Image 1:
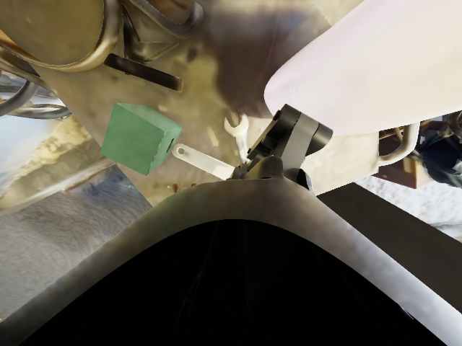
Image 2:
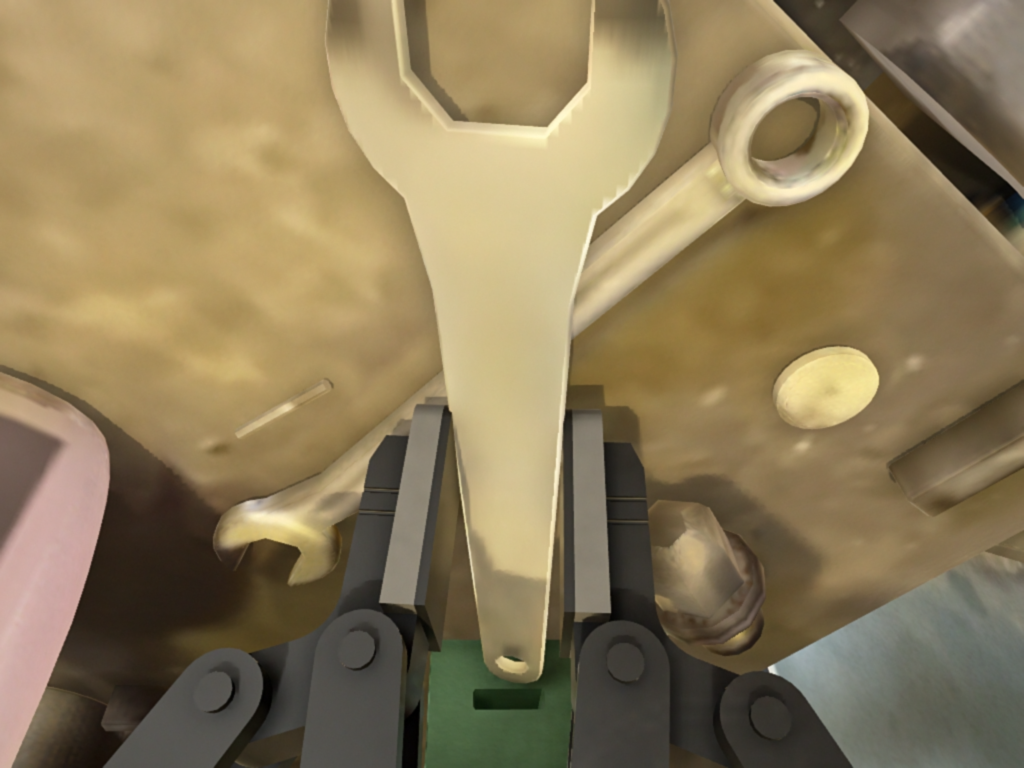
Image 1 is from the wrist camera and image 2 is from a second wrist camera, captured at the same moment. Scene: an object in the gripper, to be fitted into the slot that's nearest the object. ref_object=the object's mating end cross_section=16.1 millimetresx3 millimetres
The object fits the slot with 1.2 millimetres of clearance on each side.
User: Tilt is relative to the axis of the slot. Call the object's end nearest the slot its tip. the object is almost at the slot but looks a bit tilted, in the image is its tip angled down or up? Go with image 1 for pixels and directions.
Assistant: its tip is angled down.
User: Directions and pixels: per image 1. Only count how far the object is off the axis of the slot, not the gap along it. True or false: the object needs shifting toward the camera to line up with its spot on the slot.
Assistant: True
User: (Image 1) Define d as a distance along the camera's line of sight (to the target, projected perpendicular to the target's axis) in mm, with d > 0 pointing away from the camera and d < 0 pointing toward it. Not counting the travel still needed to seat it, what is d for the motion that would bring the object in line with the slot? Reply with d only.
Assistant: -5.1
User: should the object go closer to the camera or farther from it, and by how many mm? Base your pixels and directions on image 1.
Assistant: closer to the camera, 5.1 mm
